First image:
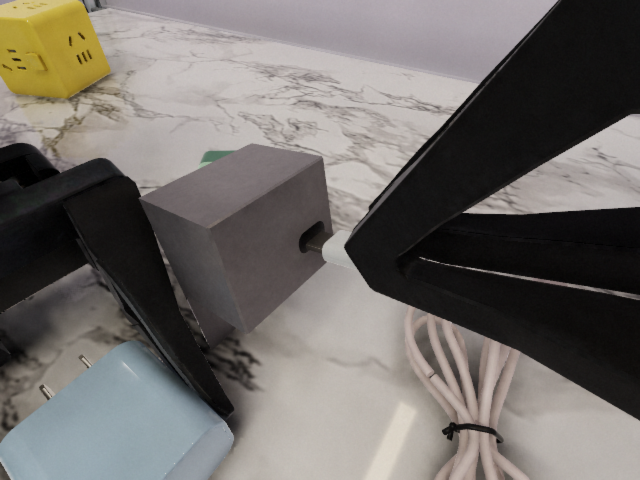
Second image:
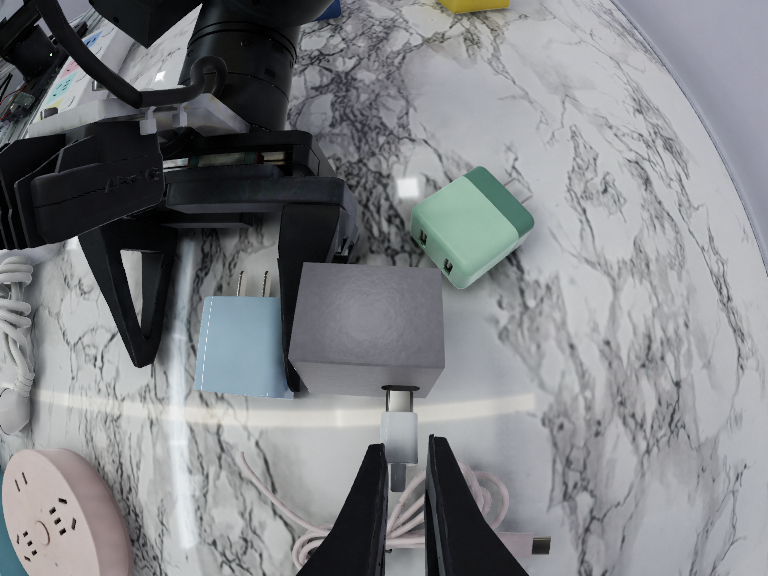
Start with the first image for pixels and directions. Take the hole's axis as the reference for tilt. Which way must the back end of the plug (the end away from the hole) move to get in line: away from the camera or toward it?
Away from the camera

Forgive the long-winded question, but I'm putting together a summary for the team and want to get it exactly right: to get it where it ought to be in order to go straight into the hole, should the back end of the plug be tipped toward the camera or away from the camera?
Away

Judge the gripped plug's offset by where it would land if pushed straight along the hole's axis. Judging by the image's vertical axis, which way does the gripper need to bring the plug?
Up

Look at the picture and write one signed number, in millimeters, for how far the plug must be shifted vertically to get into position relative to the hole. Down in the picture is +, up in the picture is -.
-1 mm

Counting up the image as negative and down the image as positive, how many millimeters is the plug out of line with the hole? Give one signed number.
+1 mm

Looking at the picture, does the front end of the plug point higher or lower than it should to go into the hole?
lower

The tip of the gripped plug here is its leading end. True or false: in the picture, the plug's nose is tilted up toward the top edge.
False
